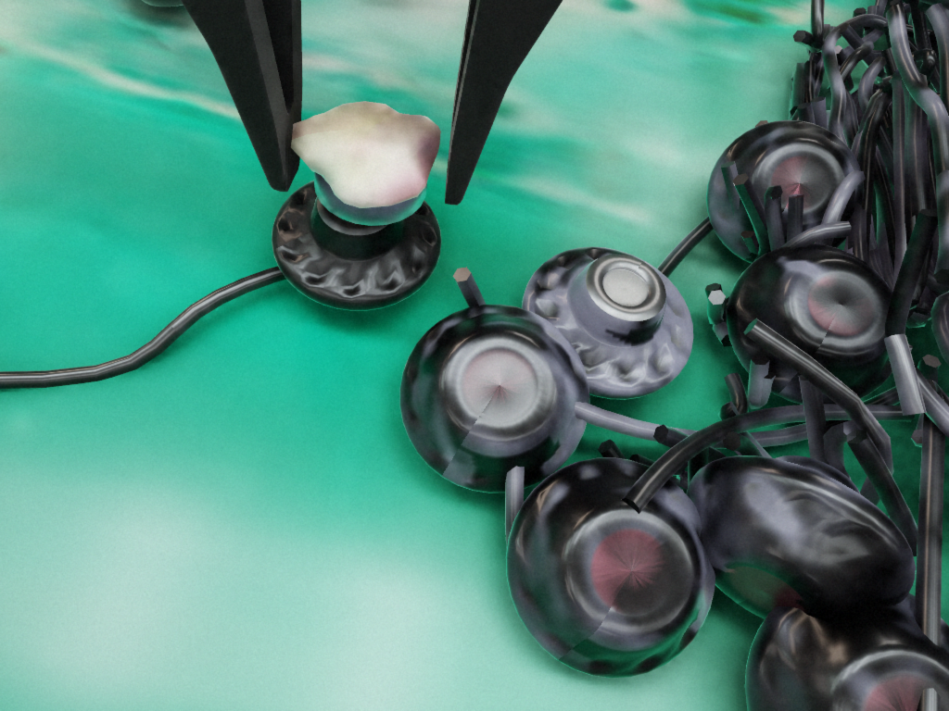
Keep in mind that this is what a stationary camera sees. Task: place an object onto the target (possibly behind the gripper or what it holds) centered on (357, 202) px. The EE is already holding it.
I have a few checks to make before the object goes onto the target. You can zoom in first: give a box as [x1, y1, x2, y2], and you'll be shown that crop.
[290, 60, 480, 250]
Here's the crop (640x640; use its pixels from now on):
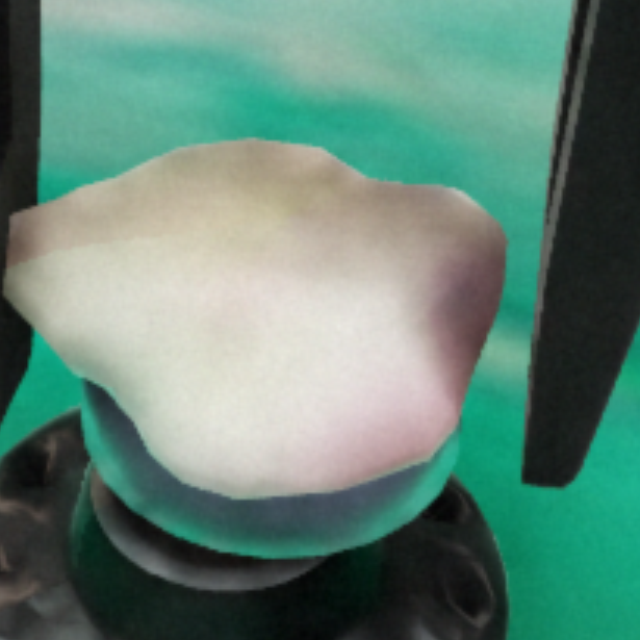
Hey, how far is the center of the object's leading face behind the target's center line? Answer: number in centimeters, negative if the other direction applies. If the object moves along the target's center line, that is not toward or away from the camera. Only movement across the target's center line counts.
0.16
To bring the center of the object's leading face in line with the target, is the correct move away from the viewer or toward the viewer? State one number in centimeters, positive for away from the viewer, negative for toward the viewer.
-0.16
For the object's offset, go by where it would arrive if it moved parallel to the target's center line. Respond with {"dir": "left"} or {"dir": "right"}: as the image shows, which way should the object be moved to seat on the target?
{"dir": "left"}
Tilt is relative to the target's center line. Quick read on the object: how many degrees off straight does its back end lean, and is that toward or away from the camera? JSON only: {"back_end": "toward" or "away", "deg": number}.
{"back_end": "away", "deg": 3}
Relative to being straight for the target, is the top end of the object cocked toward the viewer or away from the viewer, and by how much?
Away from the viewer, 3°
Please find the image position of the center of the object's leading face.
[273, 418]
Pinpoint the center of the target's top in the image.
[225, 480]
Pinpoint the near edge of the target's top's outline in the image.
[227, 589]
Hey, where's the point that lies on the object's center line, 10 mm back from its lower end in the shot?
[274, 299]
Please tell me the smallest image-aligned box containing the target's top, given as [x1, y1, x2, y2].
[86, 378, 363, 589]
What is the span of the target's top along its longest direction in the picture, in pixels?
277
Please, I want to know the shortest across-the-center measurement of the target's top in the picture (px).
210
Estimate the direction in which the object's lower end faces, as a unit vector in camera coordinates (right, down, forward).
[-0.14, 0.53, 0.84]
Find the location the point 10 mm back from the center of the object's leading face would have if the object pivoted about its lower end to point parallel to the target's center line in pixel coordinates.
[272, 305]
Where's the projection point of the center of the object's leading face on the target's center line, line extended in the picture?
[224, 435]
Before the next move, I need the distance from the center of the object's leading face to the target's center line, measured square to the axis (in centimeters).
0.36
